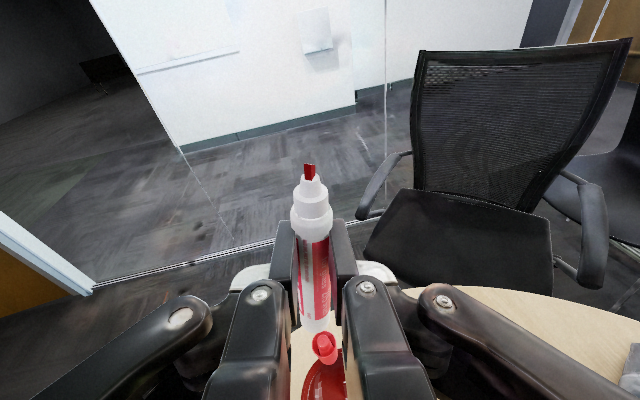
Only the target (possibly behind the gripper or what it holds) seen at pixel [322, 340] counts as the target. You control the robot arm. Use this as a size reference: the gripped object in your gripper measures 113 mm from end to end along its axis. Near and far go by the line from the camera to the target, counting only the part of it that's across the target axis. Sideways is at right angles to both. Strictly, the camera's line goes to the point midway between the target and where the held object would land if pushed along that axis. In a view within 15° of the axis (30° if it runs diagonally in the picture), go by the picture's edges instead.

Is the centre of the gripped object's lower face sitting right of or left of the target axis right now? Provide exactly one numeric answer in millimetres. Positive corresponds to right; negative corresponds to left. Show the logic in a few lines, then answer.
Leading end at (315, 318), target at (322, 340)
Gap along the axis ≈ 40.6 mm
Pushed straight on, it lands at (325, 344)
Its miss has a component of 1.5 px right
Scale that way ≈ 1.41 px/mm
Offset = 1.5 / 1.41 = 1.1 mm
=> +1.1
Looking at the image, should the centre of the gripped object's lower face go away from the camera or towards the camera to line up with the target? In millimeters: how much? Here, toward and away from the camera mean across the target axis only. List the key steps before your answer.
Leading end at (315, 318), target at (322, 340)
Gap along the axis ≈ 40.6 mm
Pushed straight on, it lands at (325, 344)
Its miss has a component of 5.1 px towards the camera
Scale that way ≈ 1.43 px/mm
Offset = 5.1 / 1.43 = 3.6 mm
=> away, 3.6 mm
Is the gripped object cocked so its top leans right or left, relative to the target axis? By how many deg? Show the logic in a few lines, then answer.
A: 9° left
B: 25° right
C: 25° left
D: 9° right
Leading end at (315, 318)
50 mm back along its center line: (313, 271)
If it were straight, that would be at (296, 272)
The difference has a component of 16.2 px right
At about 2.05 px/mm, that's 16.2 / 2.05 = 7.9 mm
Its top leans asin(7.9 / 50) = 9° that way, so its leading end points left
=> D
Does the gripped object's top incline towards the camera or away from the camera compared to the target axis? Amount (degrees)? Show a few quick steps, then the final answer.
Leading end at (315, 318)
50 mm back along its center line: (313, 271)
If it were straight, that would be at (296, 272)
The difference has a component of 6.0 px towards the camera
At about 1.66 px/mm, that's 6.0 / 1.66 = 3.6 mm
Its top leans asin(3.6 / 50) = 4° that way, so its leading end points away from the camera
=> towards, 4°
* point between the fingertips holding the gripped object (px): (312, 237)
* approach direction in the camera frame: [0.18, 0.76, 0.63]
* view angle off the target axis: 23°
